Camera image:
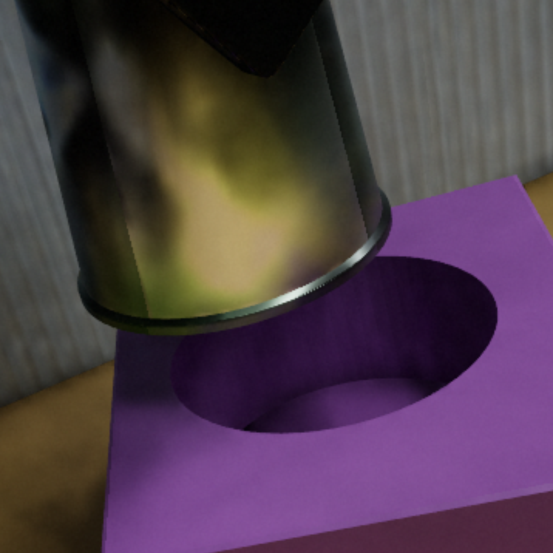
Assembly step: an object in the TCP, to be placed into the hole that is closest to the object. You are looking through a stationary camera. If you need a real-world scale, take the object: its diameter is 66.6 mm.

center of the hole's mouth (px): [325, 338]
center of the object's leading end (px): [228, 249]
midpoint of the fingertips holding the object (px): [213, 16]
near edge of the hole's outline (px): [352, 424]
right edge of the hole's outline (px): [492, 295]
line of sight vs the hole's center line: 59°
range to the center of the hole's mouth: 27.9 cm
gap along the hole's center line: 21.5 mm
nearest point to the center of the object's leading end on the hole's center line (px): [304, 250]
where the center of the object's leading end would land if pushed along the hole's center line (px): [251, 332]

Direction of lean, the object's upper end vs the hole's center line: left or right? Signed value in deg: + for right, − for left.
1

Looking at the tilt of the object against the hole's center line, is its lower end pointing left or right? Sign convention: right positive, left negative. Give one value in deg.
-1

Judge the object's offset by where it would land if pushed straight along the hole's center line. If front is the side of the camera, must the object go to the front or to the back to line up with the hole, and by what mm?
To the front, 10.3 mm.

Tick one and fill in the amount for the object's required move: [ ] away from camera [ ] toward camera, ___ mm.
Toward camera, 10.3 mm
